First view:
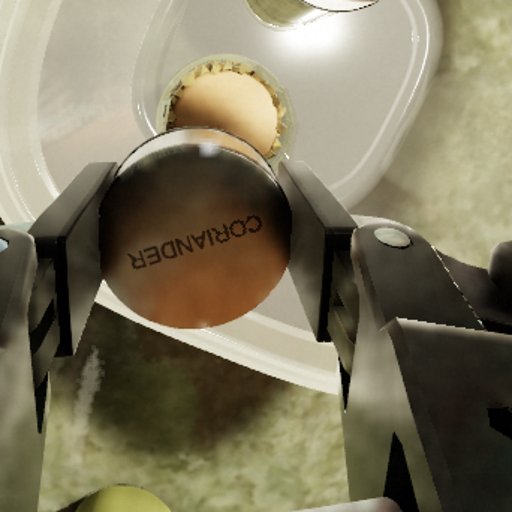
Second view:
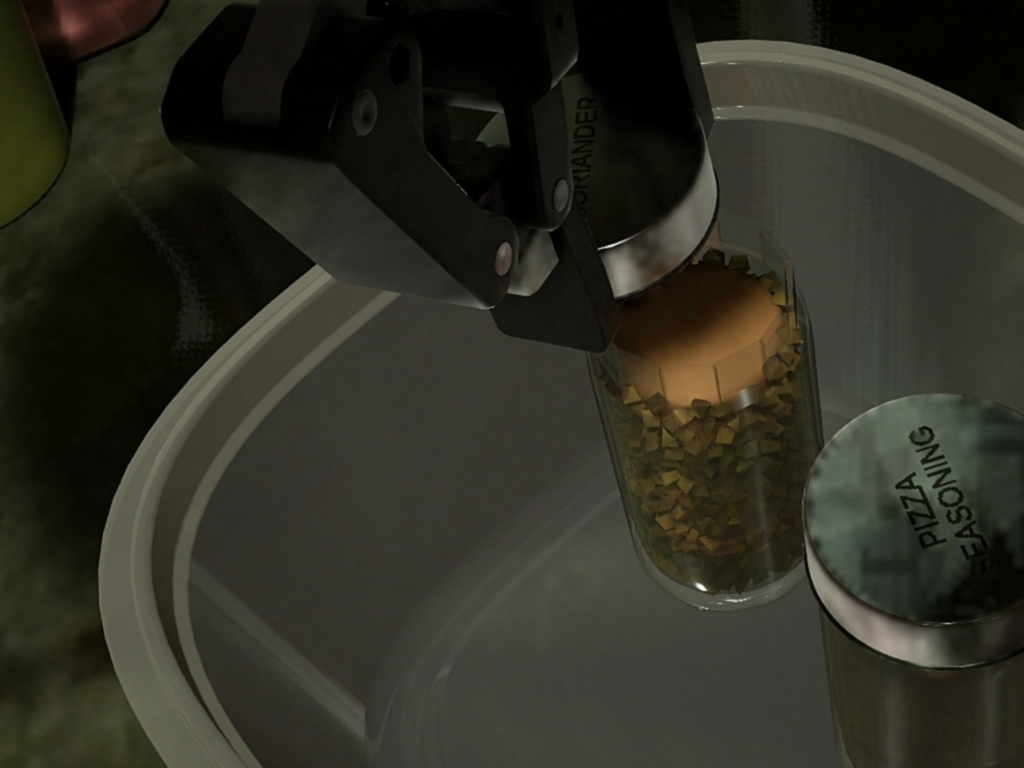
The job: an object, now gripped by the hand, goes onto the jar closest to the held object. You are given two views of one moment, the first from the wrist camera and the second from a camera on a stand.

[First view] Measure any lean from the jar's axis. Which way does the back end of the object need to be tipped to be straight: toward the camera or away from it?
The back end needs to be tipped toward the camera.
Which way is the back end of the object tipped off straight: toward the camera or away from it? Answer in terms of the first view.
The back end is tipped away from the camera.
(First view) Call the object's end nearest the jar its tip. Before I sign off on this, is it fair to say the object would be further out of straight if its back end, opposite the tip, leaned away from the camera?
Yes
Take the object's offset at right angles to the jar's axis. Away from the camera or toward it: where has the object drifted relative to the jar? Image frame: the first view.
Away from it
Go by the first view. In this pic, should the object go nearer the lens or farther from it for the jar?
Nearer
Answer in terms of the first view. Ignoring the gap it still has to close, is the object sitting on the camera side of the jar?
No
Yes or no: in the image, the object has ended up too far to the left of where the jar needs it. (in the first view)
Yes
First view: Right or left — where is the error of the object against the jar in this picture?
Left
